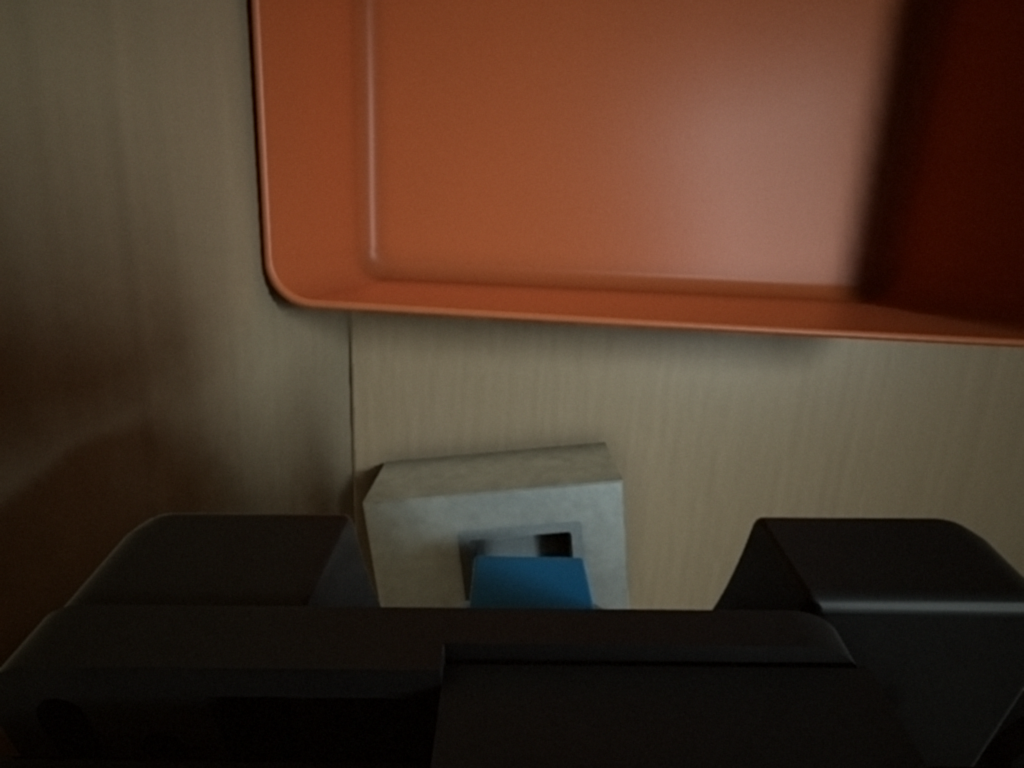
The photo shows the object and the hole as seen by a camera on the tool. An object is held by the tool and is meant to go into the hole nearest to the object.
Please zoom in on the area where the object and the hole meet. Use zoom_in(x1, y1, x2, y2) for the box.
zoom_in(460, 410, 700, 650)
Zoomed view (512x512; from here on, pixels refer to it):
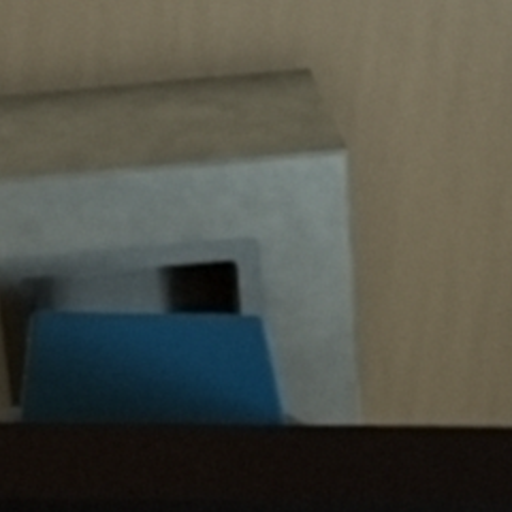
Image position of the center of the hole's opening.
[137, 364]
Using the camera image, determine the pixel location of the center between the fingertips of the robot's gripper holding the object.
[137, 438]
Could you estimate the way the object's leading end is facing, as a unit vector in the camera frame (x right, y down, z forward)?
[0.00, -0.25, 0.97]
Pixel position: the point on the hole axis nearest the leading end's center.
[141, 470]
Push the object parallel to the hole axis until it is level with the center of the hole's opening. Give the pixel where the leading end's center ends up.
[140, 310]
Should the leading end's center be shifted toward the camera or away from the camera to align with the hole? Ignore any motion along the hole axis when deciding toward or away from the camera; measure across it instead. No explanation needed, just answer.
Away
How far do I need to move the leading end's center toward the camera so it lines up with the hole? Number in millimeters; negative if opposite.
-9.2
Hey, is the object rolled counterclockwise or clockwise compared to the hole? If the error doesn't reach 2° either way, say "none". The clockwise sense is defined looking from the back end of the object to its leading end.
Clockwise
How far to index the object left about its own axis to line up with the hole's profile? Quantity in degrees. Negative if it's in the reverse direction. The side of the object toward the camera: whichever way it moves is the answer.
7
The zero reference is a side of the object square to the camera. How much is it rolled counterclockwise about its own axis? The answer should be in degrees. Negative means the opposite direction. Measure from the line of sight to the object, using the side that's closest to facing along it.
-4
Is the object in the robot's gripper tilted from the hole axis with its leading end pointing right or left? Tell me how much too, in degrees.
0°
